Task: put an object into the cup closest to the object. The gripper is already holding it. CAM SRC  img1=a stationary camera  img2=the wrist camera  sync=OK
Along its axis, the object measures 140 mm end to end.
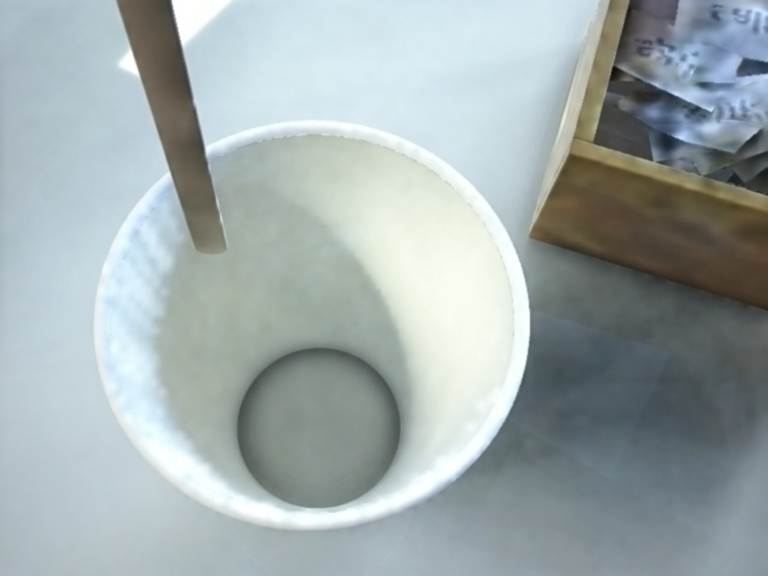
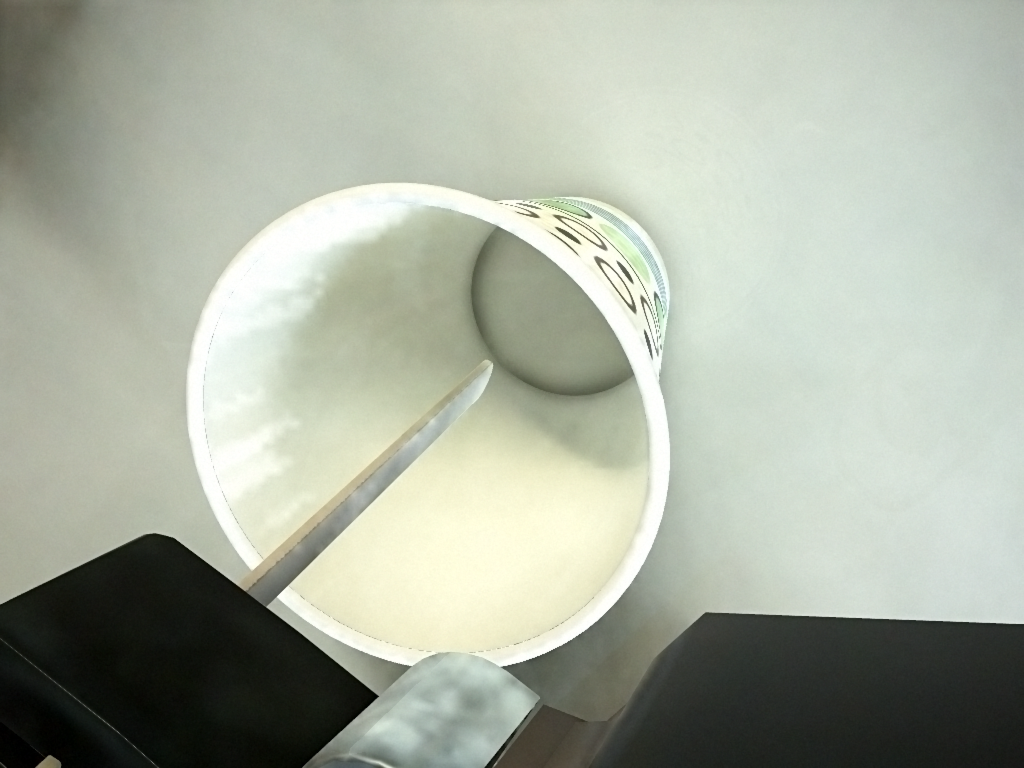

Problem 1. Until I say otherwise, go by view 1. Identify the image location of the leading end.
(212, 251)
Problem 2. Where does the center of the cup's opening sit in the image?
(315, 305)
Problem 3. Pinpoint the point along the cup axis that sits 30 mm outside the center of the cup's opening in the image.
(313, 244)
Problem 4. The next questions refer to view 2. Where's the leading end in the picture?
(487, 373)
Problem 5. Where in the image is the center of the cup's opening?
(411, 443)
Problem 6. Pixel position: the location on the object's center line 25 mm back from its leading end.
(431, 426)
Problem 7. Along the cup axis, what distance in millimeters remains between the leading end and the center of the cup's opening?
6.1 mm
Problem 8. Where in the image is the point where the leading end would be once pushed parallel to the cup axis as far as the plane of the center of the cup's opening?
(498, 363)
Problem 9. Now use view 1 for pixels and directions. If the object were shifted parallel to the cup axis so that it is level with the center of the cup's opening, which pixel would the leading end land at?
(216, 264)
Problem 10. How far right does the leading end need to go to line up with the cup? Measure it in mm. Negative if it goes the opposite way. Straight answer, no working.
18.1
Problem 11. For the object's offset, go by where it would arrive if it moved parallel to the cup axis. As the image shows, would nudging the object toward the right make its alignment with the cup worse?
No
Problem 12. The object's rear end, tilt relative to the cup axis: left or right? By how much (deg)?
0 degrees
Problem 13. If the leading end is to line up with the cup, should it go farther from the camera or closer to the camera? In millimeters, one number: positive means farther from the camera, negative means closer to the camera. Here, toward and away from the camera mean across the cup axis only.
-12.5
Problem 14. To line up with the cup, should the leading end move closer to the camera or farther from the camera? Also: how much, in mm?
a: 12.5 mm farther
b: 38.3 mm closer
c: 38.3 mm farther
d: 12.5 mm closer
d
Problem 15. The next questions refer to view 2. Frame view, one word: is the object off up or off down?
up
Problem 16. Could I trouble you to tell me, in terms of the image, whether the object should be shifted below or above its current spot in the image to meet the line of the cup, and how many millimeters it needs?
Below, 15.5 mm
